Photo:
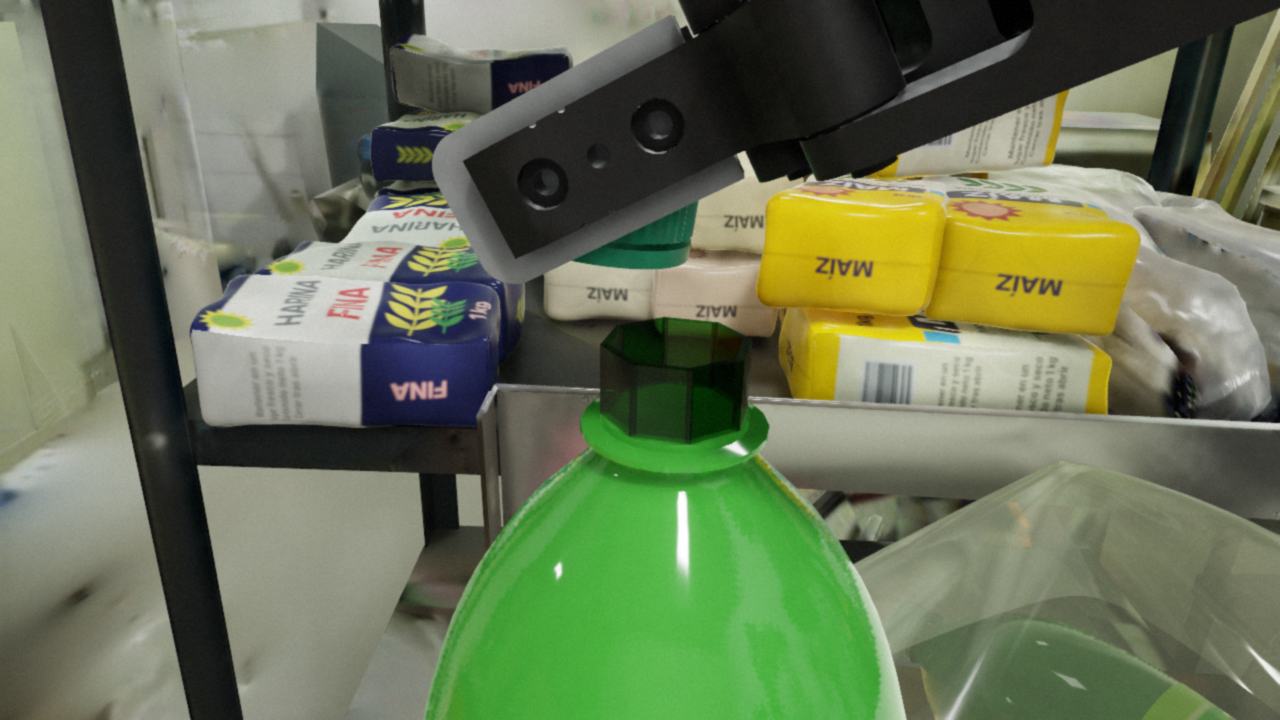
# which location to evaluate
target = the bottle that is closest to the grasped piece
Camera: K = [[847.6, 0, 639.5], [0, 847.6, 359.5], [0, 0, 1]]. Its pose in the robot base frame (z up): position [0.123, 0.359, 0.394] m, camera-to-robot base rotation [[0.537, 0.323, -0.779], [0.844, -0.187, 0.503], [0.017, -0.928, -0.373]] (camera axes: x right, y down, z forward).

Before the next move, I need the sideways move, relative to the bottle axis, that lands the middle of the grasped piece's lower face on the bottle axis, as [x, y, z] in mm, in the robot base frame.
[7.8, 12.0, 0.0]
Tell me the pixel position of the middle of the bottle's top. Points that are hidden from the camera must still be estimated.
[677, 341]
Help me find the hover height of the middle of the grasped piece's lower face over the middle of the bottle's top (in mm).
17.2 mm
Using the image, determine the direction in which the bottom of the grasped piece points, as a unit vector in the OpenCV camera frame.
[-0.17, 0.92, 0.35]
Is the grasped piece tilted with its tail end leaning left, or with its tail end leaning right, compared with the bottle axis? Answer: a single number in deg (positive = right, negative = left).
9
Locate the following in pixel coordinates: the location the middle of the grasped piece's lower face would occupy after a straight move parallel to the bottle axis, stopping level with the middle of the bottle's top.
[592, 340]
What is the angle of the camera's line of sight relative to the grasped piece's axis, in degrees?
77°
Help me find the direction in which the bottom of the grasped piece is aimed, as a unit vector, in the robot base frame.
[-0.07, -0.14, -0.99]
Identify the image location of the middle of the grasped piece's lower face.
[592, 240]
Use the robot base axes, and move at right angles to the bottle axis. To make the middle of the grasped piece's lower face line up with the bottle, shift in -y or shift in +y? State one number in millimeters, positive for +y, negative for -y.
12.0
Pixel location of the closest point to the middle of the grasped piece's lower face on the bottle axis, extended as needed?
[680, 242]
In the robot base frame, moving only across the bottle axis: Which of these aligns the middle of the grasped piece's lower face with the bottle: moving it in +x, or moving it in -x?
+x
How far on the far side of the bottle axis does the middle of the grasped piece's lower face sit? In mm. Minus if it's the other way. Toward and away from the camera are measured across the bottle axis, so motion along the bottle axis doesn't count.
0.1
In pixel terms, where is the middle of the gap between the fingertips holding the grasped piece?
[537, 180]
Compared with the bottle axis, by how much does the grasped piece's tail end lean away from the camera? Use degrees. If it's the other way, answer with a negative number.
1
